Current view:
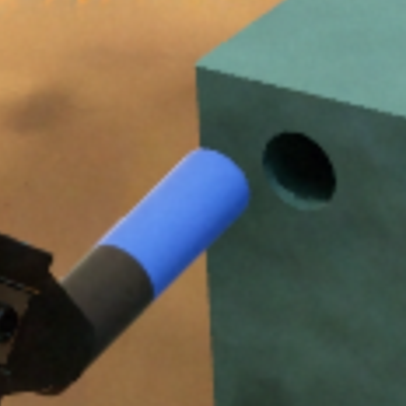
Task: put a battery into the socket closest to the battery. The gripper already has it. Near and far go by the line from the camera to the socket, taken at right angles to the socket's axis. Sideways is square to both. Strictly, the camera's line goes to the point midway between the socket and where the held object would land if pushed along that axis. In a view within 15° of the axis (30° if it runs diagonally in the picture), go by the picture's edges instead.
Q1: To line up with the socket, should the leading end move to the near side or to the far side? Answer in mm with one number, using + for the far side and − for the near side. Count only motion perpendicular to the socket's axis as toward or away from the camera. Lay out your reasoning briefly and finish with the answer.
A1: Leading end at (221, 176), socket at (299, 171)
Gap along the axis ≈ 7.9 mm
Pushed straight in, it lands at (255, 152)
Its miss has a component of 24.2 px to the far side
Scale that way ≈ 5.63 px/mm
Offset = 24.2 / 5.63 = 4.3 mm
Final answer: -4.3
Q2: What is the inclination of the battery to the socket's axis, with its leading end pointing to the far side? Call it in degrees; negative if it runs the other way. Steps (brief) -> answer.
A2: If it were straight, the battery would be seen about 43° from end-on
It's seen about 49° from end-on
Its rear end leans 49 - 43 = 6° to the far side, so its leading end points to the near side
Final answer: -6
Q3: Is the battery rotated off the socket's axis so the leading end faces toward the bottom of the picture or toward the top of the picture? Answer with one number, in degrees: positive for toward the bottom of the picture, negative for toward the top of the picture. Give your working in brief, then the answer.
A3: Leading end at (221, 176)
30 mm back along its center line: (95, 302)
If it were straight, that would be at (92, 271)
The difference has a component of 27.3 px toward the bottom of the picture
At about 7.89 px/mm, that's 27.3 / 7.89 = 3.5 mm
Its rear end leans asin(3.5 / 30) = 7° that way, so its leading end points toward the top of the picture
Final answer: -7
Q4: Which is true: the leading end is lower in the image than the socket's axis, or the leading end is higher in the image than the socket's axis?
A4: higher
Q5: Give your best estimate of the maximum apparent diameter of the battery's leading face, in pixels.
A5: 78
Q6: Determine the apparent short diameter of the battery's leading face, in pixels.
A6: 51
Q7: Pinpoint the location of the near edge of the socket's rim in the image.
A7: (325, 152)
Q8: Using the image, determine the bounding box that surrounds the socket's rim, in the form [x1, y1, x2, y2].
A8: [262, 131, 335, 210]
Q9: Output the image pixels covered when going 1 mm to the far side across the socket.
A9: 5.7
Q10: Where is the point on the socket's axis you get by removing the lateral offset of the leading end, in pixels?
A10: (266, 195)
